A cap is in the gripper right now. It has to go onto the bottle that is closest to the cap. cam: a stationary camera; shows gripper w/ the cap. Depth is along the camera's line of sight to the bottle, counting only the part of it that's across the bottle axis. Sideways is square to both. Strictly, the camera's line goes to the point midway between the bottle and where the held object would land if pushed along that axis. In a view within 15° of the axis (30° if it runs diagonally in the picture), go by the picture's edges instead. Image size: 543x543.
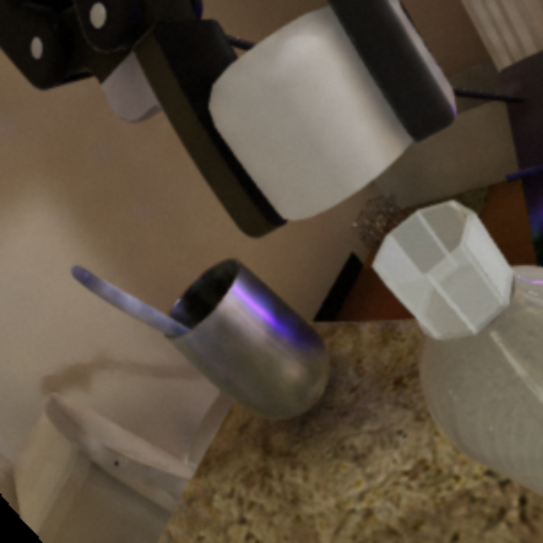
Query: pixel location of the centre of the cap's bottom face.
[348, 162]
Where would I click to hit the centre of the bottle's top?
[421, 240]
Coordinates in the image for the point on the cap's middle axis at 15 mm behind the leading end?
[296, 86]
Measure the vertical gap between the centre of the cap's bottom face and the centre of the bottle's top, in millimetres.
22.4
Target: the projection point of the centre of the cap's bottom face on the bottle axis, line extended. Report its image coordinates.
[356, 149]
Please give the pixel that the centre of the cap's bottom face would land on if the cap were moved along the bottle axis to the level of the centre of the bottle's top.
[418, 256]
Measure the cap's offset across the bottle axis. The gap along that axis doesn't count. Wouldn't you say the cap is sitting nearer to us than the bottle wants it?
Yes
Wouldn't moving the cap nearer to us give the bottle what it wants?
No
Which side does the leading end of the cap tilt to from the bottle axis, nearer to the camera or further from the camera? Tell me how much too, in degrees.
1° nearer
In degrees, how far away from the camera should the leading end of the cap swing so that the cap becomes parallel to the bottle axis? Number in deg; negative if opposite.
1
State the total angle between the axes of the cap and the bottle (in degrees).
1
